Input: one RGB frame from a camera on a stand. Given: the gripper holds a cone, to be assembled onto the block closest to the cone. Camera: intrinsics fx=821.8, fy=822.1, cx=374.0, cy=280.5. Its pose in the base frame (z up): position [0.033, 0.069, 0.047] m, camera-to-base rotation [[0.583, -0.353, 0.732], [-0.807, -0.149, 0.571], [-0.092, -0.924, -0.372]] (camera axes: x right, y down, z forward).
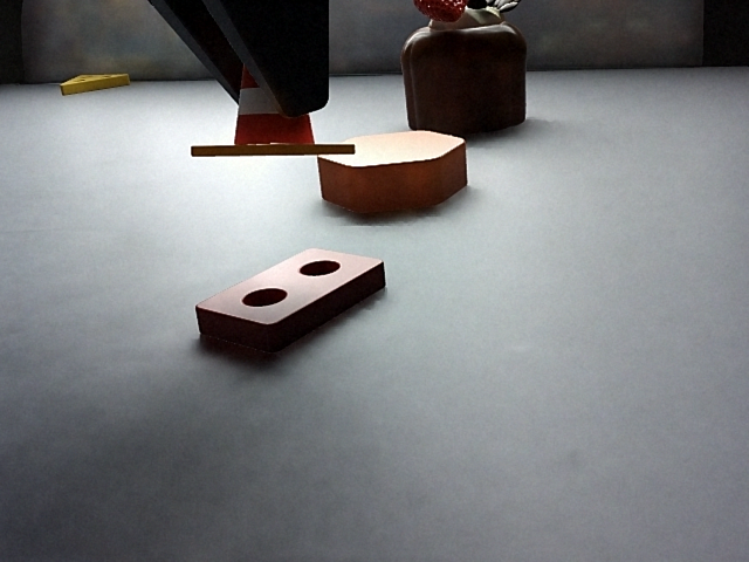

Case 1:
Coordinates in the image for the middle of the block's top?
(292, 282)
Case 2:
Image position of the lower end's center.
(274, 155)
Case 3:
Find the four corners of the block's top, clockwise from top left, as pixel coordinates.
(190, 306), (309, 246), (386, 259), (271, 326)
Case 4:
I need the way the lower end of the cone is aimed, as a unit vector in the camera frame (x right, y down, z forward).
[0.01, 0.99, 0.15]
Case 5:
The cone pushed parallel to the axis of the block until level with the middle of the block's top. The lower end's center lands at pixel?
(291, 271)
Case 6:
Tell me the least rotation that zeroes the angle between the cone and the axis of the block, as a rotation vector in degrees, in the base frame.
[4, -13, 0]
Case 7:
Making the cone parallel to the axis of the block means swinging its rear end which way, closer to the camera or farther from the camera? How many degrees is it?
closer, 12.3°
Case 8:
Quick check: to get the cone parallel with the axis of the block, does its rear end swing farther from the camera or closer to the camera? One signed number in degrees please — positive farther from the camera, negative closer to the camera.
-12.3
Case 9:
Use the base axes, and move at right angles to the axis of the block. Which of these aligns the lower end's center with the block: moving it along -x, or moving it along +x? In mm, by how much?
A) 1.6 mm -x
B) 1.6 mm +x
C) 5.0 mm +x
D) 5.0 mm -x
D
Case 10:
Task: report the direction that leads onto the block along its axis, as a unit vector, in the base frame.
[0.00, 0.00, -1.00]
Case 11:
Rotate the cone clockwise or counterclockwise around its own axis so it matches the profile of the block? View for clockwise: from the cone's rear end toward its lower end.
clockwise
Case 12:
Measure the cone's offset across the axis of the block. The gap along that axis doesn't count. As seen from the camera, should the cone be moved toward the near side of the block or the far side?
near
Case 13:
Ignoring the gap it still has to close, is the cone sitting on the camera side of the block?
No
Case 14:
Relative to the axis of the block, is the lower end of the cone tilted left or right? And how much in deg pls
left, 6.2°
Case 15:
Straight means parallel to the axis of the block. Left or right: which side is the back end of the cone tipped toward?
Right
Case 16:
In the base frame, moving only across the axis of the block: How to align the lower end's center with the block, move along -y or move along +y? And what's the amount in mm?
-y, 4.9 mm
